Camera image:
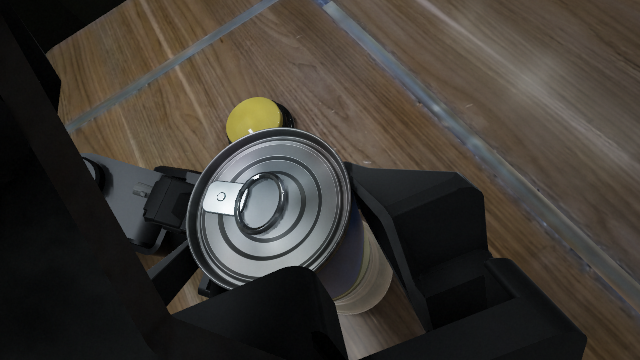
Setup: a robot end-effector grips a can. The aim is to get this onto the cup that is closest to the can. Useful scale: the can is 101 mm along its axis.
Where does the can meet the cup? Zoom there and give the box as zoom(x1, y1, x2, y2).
zoom(230, 130, 390, 290)
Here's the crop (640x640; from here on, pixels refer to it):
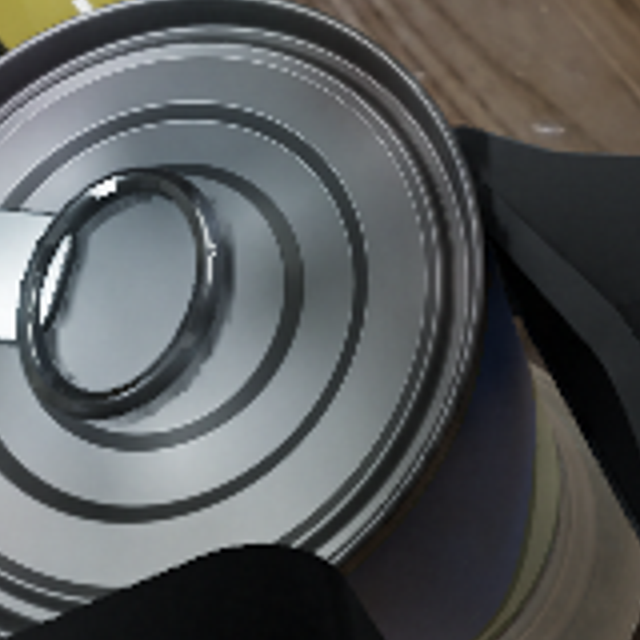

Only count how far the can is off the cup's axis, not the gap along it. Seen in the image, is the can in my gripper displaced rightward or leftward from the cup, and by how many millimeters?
Leftward, 2.2 mm

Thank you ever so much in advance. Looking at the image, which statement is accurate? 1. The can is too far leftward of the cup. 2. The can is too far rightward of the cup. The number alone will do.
1

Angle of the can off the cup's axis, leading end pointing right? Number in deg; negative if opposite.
+1

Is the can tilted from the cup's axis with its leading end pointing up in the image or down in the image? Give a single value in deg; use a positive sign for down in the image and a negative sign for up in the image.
+5

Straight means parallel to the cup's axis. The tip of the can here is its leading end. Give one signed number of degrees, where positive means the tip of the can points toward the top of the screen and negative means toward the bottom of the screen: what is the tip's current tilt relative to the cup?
-5

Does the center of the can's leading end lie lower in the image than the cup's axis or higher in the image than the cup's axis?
Higher
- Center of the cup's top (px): (392, 500)
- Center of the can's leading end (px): (372, 486)
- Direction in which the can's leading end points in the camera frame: [0.23, 0.41, 0.88]

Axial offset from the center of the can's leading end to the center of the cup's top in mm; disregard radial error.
Unclear when looking along the axis: about 0 to 14 mm. A look from the side would settle it.
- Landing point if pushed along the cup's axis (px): (380, 490)
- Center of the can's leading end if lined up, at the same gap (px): (385, 496)
